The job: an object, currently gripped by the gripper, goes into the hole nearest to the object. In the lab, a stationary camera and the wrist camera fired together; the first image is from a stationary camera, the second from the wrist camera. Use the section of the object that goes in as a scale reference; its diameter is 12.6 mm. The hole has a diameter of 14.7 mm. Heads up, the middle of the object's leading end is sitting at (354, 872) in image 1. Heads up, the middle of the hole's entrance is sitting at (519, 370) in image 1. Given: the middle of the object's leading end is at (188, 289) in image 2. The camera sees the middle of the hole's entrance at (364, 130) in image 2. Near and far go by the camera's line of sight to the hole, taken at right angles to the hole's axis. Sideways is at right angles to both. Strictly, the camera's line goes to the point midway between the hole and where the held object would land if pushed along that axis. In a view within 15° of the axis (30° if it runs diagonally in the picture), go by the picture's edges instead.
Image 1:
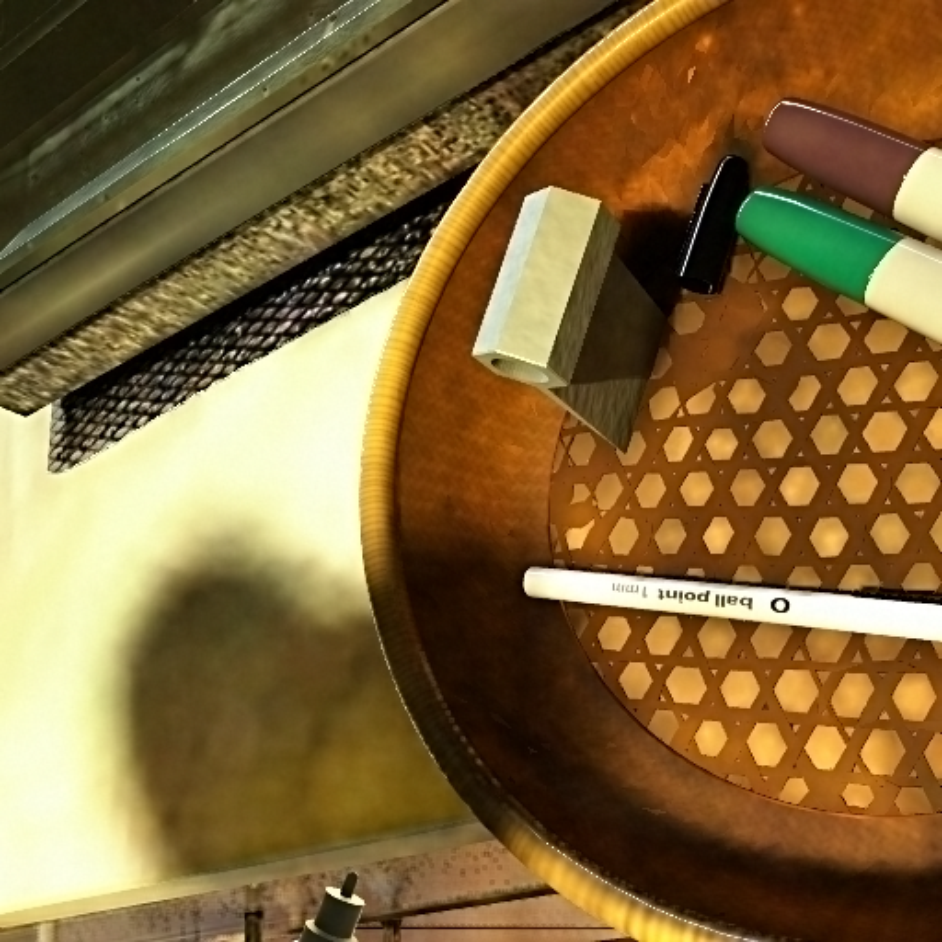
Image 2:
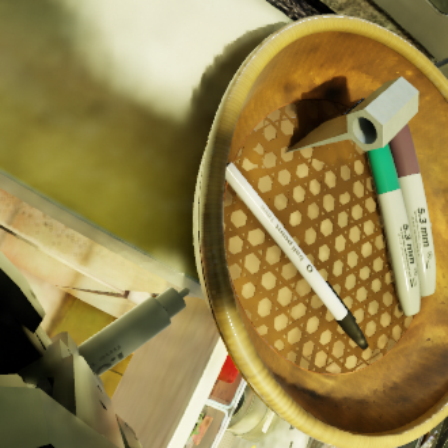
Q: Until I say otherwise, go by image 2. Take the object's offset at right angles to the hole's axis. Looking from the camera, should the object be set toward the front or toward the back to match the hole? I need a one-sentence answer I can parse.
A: It should be set toward the back.
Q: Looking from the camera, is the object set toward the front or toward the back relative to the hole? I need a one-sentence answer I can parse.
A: It is set toward the front.
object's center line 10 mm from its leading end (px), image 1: (337, 916)
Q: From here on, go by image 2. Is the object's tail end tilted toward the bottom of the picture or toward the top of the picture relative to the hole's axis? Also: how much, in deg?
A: 1.5° up
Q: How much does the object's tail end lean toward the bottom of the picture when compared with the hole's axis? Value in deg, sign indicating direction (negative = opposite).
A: -1.5
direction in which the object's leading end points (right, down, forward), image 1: [0.36, -0.92, 0.15]
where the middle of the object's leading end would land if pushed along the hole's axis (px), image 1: (523, 367)
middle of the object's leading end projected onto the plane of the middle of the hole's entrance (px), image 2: (371, 134)
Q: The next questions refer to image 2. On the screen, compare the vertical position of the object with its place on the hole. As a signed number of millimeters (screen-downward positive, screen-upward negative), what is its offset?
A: +3.5 mm
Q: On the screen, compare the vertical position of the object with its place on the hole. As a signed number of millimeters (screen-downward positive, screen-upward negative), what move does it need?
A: -3.5 mm
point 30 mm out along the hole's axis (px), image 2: (331, 160)
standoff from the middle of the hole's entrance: 120.3 mm
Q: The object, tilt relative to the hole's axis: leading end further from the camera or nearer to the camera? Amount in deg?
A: 2.4° further
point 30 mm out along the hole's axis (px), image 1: (480, 488)
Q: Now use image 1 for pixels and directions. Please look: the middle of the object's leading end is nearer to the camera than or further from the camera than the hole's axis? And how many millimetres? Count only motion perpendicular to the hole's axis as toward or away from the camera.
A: 3.9 mm nearer
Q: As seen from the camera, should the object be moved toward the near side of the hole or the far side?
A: far
